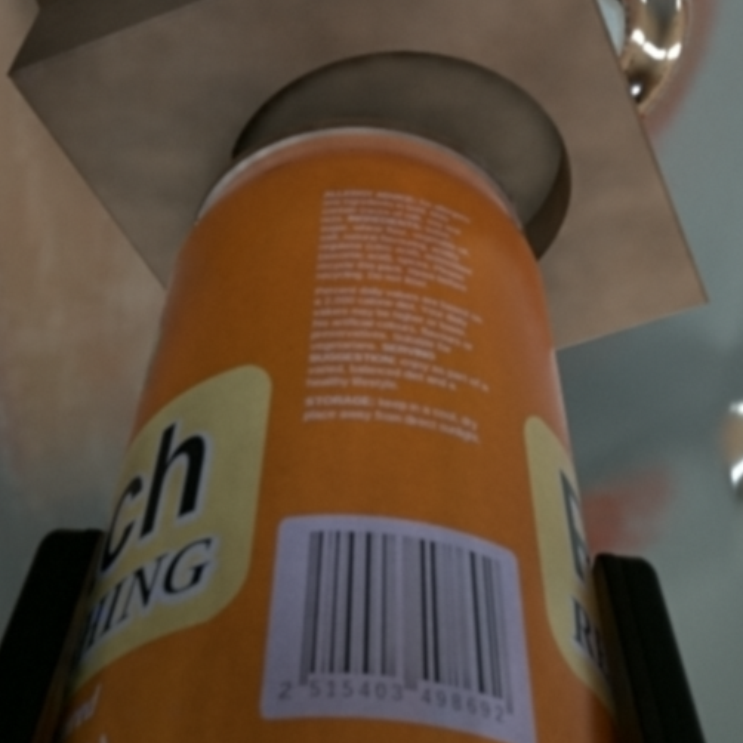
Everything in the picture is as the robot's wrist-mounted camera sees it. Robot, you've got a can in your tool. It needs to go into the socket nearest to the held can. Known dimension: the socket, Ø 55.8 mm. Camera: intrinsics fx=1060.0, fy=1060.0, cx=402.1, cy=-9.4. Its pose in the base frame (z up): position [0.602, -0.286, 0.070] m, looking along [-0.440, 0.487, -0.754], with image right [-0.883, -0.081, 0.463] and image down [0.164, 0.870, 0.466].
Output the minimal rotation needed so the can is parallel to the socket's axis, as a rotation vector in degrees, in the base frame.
[-1, -2, 0]

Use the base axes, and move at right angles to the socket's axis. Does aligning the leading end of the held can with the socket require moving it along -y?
yes

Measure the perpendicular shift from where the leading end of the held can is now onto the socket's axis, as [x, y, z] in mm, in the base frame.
[-5.4, -7.1, 2.7]

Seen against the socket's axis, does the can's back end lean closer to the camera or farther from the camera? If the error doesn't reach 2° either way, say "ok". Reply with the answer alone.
ok

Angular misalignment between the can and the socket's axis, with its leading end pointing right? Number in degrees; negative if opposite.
1

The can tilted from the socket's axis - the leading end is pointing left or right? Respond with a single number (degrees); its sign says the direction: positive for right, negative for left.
1

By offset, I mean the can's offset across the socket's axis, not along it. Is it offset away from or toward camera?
Away

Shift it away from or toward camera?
Toward

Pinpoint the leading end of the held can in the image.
(359, 250)

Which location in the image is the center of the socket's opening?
(399, 195)

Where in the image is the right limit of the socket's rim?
(571, 191)

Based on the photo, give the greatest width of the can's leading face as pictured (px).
332

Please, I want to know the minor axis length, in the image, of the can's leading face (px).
250

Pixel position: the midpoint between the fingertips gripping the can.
(347, 573)

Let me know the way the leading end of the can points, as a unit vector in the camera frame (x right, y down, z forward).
[-0.01, -0.48, 0.87]

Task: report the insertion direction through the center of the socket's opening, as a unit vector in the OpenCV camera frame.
[-0.03, -0.50, 0.87]

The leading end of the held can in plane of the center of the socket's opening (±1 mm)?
no

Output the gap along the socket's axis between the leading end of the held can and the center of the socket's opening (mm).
5

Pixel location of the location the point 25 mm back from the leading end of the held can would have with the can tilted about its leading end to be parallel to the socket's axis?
(358, 377)

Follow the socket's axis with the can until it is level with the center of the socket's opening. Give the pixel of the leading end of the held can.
(359, 227)
